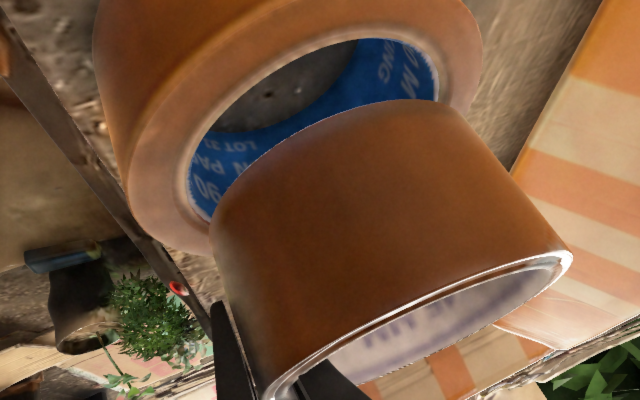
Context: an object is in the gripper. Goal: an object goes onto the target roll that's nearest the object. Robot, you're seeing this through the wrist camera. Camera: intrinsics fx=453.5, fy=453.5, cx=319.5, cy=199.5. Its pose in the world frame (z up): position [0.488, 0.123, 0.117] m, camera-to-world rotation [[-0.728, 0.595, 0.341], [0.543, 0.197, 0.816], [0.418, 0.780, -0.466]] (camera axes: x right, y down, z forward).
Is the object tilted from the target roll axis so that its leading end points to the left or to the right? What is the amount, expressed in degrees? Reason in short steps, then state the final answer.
Leading end at [345, 202]
30 mm back along its center line: [385, 286]
If it were straight, that would be at [391, 283]
The difference has a component of 5.9 px to the left
At about 3.47 px/mm, that's 5.9 / 3.47 = 1.7 mm
Its rear end leans asin(1.7 / 30) = 3° that way, so its leading end points to the right
Final answer: Right, 3°
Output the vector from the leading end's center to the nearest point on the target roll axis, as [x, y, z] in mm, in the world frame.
[-7.2, -18.2, 0.0]
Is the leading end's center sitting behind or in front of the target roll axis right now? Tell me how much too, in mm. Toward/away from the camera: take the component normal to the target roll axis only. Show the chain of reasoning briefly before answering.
Leading end at [345, 202], target roll at [321, 156]
Gap along the axis ≈ 7.2 mm
Pushed straight on, it lands at [335, 185]
Its miss has a component of 32.1 px away from the viewer
Scale that way ≈ 1.64 px/mm
Offset = 32.1 / 1.64 = 19.6 mm
Final answer: Behind, 19.6 mm
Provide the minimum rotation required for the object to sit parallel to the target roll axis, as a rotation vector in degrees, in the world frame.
[-2, -3, 0]
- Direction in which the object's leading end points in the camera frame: [-0.36, -0.80, 0.48]
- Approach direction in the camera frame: [-0.42, -0.78, 0.47]
